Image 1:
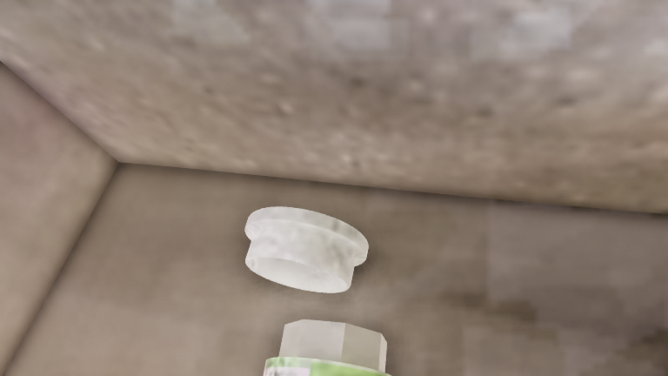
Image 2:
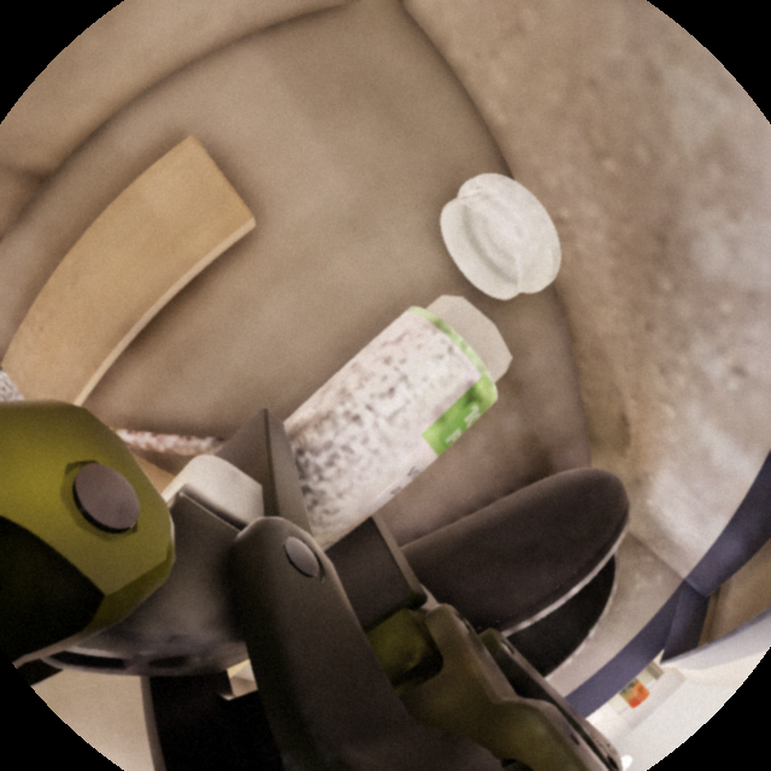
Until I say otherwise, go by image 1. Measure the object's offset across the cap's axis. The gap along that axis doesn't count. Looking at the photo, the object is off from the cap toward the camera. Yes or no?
Yes
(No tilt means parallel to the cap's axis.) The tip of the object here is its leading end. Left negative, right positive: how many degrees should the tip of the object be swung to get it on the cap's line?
3°
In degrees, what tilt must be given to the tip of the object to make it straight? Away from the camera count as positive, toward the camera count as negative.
-4°
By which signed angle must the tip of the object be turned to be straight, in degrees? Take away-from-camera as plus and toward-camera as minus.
-4°
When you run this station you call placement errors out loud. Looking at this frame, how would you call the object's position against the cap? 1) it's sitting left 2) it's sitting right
2
